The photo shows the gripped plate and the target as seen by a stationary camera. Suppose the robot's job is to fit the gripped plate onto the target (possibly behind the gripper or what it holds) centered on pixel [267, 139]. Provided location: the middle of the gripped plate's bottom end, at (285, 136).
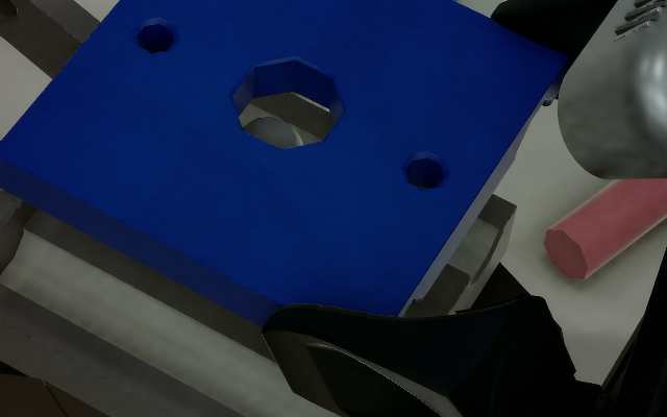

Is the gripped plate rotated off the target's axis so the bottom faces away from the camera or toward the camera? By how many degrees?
Toward, 1 degree
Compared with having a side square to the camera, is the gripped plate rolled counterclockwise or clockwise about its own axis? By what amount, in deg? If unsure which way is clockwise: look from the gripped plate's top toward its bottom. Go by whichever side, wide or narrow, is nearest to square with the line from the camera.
Clockwise, 27 degrees
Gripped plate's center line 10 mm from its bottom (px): (287, 108)
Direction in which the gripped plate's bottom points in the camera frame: [-0.07, 0.56, 0.83]
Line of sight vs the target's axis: 35 degrees
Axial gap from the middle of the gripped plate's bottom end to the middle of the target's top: 2 mm
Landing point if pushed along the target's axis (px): (284, 142)
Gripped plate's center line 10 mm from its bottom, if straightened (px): (287, 109)
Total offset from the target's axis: 4 mm
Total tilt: 1 degree
